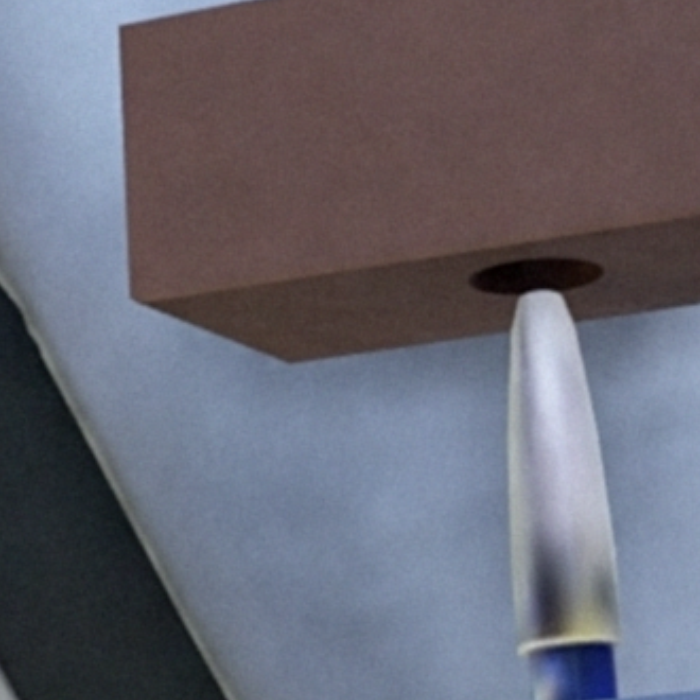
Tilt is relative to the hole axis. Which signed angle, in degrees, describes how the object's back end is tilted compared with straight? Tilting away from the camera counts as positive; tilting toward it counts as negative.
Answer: -8°
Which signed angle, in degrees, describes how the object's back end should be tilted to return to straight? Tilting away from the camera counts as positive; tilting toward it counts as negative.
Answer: +8°
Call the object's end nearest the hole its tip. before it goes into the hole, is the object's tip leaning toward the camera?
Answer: no
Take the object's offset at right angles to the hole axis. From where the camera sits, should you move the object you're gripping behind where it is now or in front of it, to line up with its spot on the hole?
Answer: Behind
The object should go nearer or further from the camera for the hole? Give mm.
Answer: Further, 1.5 mm.
